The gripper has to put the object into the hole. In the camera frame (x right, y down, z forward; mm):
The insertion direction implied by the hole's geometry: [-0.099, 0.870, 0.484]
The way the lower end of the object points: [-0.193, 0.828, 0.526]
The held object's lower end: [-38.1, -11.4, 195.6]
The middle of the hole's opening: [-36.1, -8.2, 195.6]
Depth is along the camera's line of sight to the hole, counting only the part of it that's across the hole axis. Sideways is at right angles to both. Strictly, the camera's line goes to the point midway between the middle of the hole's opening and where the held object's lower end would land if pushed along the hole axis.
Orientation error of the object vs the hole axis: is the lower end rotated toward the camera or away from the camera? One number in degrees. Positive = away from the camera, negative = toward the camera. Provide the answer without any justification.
+4
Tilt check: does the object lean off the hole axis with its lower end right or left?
left
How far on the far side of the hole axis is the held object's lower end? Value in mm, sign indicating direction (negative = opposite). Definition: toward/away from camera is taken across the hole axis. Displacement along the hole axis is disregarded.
+1.9
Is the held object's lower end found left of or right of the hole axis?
left
